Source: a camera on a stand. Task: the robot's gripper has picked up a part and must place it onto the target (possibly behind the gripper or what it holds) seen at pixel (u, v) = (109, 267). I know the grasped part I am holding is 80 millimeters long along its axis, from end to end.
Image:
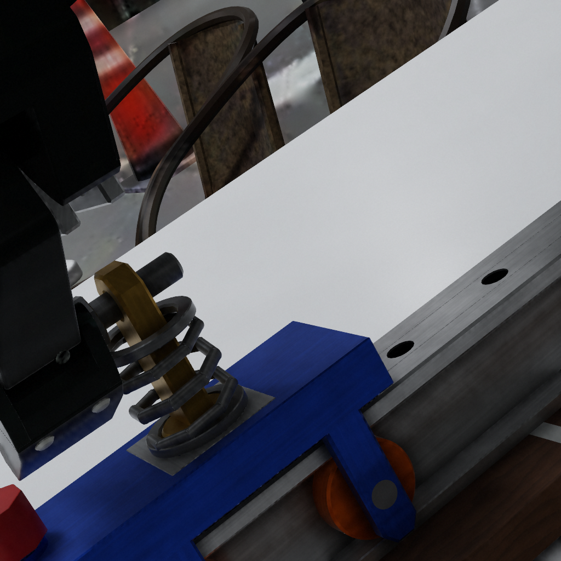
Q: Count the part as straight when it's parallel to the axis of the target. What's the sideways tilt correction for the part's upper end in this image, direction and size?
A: Right, 2.1°

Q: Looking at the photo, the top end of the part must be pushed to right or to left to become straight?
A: right

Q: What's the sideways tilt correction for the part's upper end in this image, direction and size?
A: Right, 2.1°

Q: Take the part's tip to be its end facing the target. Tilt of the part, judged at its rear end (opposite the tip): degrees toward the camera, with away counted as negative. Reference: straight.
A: -4.6°

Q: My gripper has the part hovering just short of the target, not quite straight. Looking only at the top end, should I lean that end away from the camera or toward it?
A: Toward the camera.

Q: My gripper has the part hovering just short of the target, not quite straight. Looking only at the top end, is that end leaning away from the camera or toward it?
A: Away from the camera.
